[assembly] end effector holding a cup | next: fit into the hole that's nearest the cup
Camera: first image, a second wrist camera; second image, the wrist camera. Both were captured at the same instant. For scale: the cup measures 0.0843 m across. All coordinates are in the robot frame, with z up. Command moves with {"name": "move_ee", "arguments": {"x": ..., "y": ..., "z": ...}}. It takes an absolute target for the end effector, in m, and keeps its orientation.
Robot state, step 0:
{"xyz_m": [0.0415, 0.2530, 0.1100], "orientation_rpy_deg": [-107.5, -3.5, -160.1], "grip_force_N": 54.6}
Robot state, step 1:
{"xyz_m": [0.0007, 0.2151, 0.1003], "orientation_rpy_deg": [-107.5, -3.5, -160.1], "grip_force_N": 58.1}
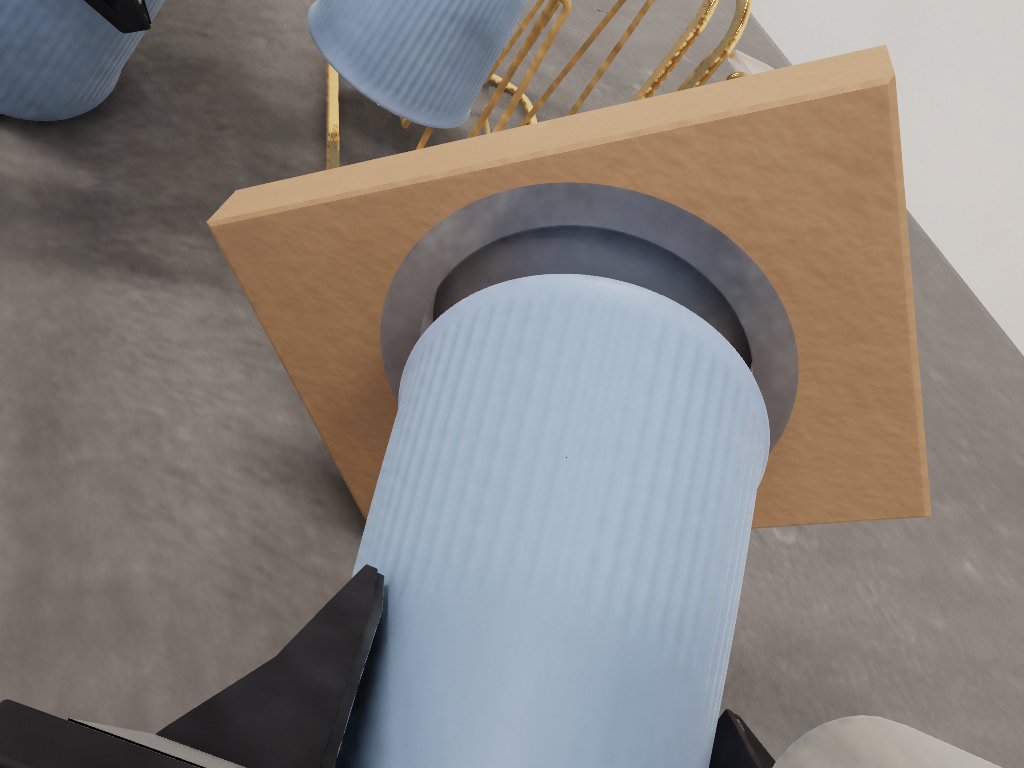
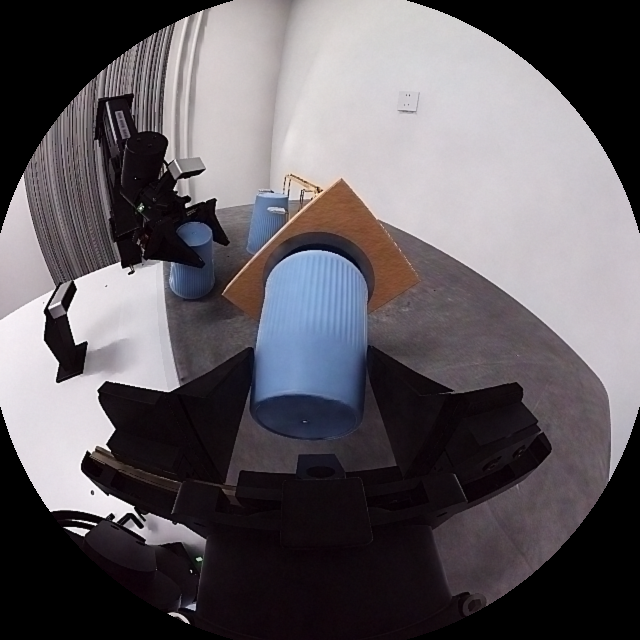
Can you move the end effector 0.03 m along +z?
{"name": "move_ee", "arguments": {"x": 0.0007, "y": 0.2151, "z": 0.1303}}
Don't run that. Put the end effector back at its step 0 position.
{"name": "move_ee", "arguments": {"x": 0.0415, "y": 0.2530, "z": 0.1100}}
